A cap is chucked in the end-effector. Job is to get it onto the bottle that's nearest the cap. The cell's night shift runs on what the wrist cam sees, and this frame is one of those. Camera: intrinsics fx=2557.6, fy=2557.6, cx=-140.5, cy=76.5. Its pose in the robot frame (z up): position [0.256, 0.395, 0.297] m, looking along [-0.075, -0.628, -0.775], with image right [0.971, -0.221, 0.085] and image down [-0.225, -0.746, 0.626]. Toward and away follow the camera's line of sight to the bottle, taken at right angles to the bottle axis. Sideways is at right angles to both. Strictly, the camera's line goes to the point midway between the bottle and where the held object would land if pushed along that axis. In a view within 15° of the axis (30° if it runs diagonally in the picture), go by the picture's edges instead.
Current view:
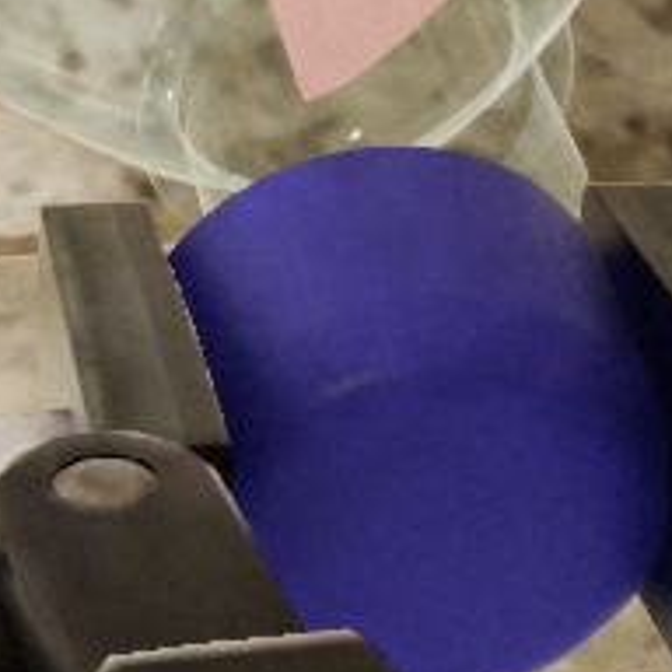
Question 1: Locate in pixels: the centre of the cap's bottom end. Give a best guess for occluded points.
[369, 342]
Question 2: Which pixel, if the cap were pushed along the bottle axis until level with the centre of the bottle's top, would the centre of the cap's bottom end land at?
[338, 252]
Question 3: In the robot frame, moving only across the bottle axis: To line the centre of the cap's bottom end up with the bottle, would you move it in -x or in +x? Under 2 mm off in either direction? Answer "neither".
+x
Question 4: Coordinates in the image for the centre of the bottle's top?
[405, 234]
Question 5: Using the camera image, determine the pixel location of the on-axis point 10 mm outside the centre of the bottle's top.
[443, 337]
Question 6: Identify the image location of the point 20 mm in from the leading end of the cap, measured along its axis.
[433, 549]
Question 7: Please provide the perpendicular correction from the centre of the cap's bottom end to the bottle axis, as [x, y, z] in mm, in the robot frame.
[4.6, 0.4, 0.0]
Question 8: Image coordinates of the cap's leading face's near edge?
[302, 157]
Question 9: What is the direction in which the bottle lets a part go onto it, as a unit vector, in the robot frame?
[0.00, 0.00, -1.00]
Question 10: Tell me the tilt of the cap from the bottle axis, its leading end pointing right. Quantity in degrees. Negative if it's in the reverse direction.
1
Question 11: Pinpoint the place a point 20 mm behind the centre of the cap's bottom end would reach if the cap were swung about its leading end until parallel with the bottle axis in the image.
[449, 580]
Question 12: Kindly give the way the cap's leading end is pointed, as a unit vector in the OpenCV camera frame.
[-0.02, -0.52, 0.85]
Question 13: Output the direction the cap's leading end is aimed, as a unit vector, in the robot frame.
[0.04, -0.14, -0.99]
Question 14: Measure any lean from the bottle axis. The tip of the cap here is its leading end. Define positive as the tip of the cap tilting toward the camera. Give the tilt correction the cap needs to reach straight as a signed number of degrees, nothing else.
8
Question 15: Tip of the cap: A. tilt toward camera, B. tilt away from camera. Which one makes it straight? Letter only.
A
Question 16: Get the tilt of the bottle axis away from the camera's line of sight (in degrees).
45 degrees
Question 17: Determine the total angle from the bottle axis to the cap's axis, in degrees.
8 degrees
